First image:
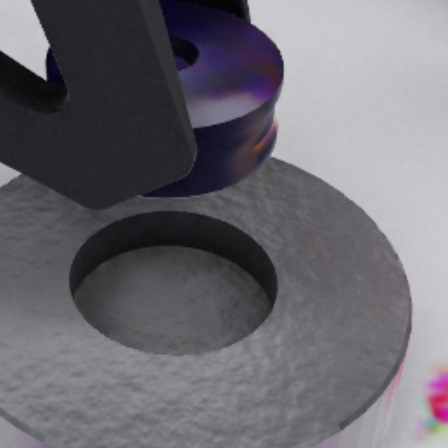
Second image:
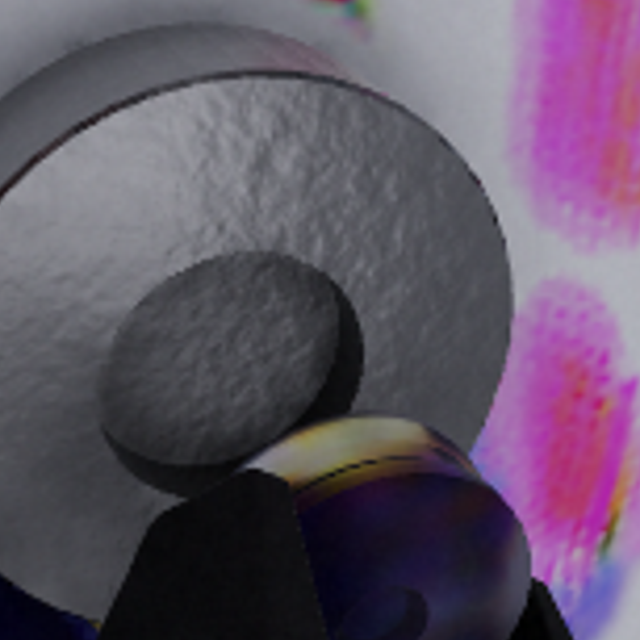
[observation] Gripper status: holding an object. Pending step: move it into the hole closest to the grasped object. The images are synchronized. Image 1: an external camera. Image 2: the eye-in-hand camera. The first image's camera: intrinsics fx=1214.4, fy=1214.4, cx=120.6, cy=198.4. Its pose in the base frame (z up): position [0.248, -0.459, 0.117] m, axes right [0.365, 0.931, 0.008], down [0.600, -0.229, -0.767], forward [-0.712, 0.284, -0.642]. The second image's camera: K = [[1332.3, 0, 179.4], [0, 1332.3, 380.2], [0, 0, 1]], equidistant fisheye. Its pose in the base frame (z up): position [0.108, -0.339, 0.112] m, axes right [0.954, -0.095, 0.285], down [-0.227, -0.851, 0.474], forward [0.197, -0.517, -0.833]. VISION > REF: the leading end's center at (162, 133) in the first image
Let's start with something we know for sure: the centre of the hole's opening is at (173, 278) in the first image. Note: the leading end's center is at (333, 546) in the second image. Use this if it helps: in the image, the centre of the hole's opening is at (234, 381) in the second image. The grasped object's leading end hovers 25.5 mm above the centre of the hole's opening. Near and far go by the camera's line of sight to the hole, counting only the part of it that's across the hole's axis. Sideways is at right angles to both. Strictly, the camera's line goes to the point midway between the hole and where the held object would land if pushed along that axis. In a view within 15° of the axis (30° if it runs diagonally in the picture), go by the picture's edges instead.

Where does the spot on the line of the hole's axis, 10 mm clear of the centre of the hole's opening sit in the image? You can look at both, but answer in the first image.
(175, 222)
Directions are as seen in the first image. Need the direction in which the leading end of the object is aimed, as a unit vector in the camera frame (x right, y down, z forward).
[-0.01, 0.78, 0.62]
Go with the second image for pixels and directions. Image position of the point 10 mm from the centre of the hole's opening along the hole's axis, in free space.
(268, 431)
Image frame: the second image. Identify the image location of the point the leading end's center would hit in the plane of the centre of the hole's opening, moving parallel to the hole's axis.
(238, 402)
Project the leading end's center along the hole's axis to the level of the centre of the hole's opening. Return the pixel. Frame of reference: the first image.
(156, 284)
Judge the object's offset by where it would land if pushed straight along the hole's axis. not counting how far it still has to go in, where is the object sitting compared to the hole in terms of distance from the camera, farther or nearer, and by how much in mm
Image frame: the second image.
farther, 2.5 mm
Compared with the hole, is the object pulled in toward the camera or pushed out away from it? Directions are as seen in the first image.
Pulled in
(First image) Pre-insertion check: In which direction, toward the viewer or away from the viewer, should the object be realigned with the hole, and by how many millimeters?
Away from the viewer, 1.3 mm
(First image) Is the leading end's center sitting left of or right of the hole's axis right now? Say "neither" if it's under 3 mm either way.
neither
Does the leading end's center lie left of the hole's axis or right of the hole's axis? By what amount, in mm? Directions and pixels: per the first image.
left, 2.2 mm
